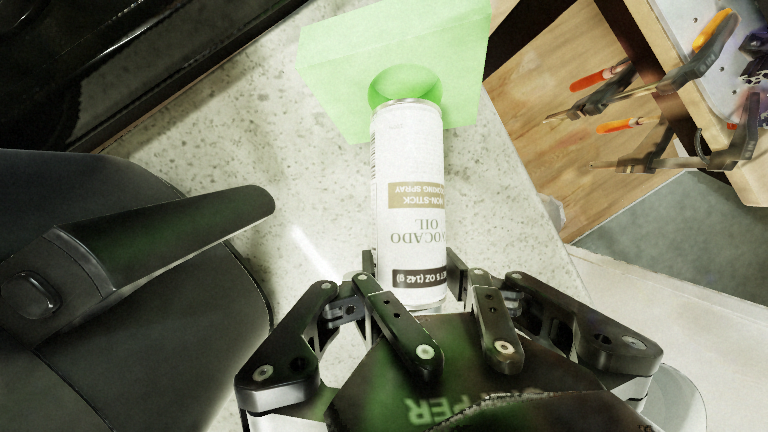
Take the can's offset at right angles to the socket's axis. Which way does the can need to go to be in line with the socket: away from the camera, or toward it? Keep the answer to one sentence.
It needs to go toward the camera.
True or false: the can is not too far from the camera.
False
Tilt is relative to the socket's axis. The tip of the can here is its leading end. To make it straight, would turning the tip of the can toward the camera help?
No
